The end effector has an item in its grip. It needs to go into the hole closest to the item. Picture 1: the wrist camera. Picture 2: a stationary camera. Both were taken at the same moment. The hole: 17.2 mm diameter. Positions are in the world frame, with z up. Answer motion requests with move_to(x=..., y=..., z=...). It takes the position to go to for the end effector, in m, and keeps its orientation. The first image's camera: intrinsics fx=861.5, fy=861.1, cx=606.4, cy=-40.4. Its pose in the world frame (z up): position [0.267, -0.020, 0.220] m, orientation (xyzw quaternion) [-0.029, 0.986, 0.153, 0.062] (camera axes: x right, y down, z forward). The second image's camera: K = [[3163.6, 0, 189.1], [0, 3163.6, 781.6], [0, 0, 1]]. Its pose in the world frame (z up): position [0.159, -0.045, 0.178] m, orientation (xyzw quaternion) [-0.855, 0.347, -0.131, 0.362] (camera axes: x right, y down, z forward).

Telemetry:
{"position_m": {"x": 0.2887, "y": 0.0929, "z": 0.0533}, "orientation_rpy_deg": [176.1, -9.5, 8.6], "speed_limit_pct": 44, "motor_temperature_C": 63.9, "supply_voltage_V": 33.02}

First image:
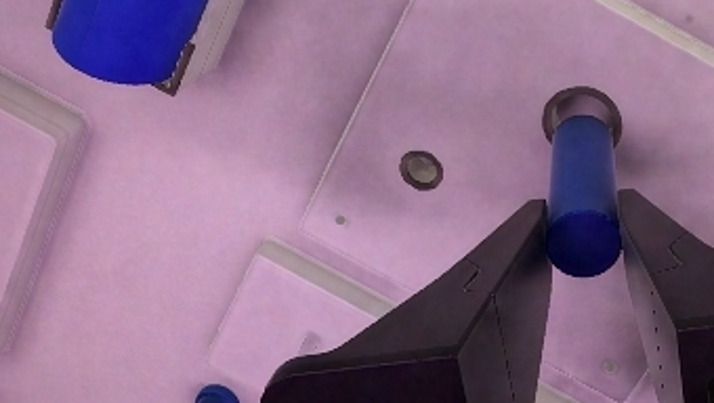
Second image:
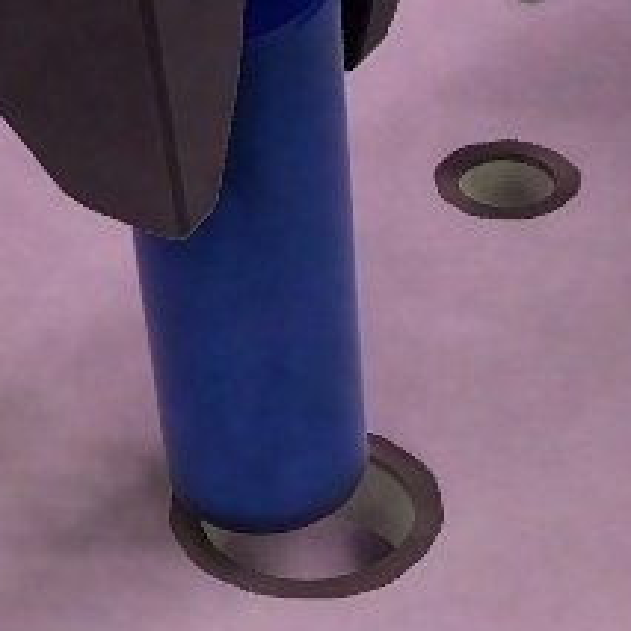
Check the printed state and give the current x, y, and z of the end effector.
{"x": 0.2887, "y": 0.0929, "z": 0.0533}

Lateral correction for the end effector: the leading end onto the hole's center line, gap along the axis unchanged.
move_to(x=0.2894, y=0.0891, z=0.0533)
